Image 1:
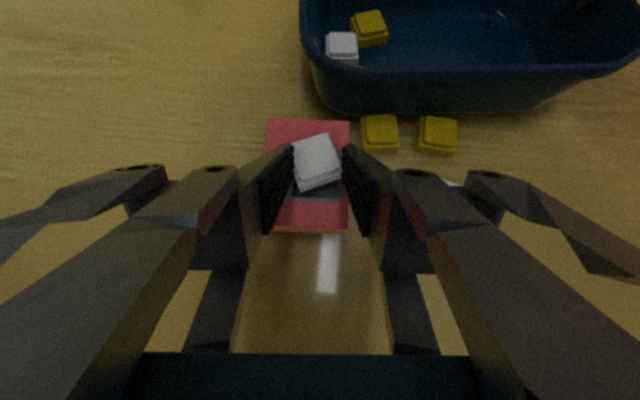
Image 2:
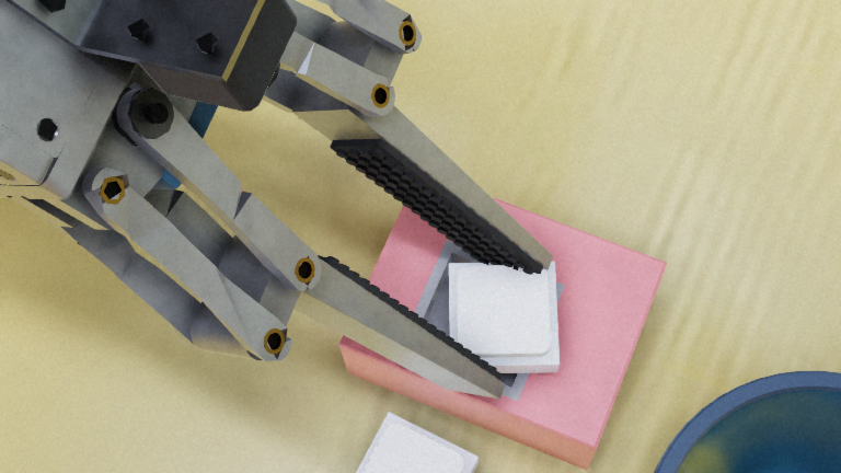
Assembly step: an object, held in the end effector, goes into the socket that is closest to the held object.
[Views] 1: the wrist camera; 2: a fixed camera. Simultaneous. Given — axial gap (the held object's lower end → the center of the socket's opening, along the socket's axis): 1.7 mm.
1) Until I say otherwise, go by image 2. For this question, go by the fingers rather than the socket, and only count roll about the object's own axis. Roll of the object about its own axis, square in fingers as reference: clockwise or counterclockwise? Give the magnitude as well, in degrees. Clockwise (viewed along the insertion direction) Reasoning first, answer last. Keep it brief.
Across its leading end, its midline runs from (449, 323) to (555, 321)
Square in the fingers, that would run from (453, 304) to (552, 340)
So it's rolled about 21° counterclockwise
Final answer: counterclockwise, 21°

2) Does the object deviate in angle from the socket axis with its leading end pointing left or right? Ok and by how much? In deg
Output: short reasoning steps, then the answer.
Leading end at (502, 322)
10 mm back along its center line: (503, 312)
If it were straight, that would be at (503, 312)
The difference has a component of 0.0 px right
At about 3.47 px/mm, that's 0.0 / 3.47 = 0.0 mm
Its top leans asin(0.0 / 10) = 0° that way
Final answer: 0°

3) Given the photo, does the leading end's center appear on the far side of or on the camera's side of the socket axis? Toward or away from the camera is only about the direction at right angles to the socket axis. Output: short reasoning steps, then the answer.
Image 2: leading end at (502, 322), socket at (481, 318)
Image 1: leading end at (314, 165), socket at (314, 174)
Let g be the gap along the axis, d the offset away from image 2's camera, and s the offset to the right in image 2
s ≈ 6.4 mm
In image 2 it looks -0.9 mm out along the axis: 0.3 g + 0.95 d - 0.03 s = -0.9
In image 1 it looks 6.6 mm out along the axis: 0.39 g - 0.18 d + 0.9 s = 6.6
Solving: g = 1.6 mm, d = -1.2 mm
Final answer: camera's side

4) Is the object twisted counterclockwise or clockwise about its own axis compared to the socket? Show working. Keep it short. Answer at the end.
Across its leading end, its midline runs from (449, 323) to (555, 321)
Matched to the socket, that would run from (453, 303) to (552, 341)
So it's rolled about 23° counterclockwise
Final answer: counterclockwise

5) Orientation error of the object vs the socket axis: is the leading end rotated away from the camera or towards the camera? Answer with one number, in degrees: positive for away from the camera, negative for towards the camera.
1
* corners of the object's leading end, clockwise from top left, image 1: (285, 153), (327, 139), (343, 177), (300, 192)
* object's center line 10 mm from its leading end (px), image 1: (313, 158)
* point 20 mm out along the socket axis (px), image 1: (313, 161)
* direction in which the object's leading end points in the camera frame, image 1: [0.00, 0.27, 0.96]
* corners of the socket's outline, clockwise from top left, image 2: (452, 252), (551, 290), (511, 387), (410, 346)
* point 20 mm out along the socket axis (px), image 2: (481, 297)
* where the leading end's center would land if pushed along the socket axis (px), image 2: (502, 323)
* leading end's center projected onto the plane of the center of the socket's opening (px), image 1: (314, 166)
